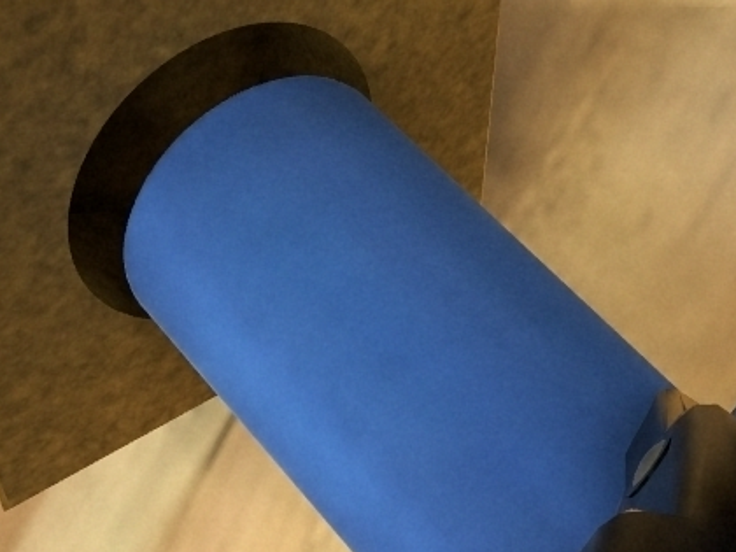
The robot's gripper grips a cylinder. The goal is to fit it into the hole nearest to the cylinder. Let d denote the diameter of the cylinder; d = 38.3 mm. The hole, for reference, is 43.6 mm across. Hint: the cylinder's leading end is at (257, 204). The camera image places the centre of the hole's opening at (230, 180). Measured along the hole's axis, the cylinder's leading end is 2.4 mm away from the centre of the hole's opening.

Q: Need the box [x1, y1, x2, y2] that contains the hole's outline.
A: [68, 22, 371, 319]
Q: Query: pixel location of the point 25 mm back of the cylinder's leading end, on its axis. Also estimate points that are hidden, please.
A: (375, 328)
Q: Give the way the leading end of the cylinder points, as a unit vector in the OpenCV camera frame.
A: [-0.65, -0.65, 0.39]
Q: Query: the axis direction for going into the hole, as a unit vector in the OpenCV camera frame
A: [-0.66, -0.64, 0.39]
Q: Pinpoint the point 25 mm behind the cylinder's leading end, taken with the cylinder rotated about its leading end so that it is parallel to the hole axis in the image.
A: (377, 326)
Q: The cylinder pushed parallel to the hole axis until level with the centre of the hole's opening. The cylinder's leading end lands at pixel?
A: (246, 193)
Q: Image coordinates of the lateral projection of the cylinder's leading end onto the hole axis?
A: (241, 191)
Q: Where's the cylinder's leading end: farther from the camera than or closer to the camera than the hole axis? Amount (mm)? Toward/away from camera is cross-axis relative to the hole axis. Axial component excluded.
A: 3.8 mm farther
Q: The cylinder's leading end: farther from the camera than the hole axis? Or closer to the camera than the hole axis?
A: farther
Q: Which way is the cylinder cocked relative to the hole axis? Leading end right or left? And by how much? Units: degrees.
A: 1° right
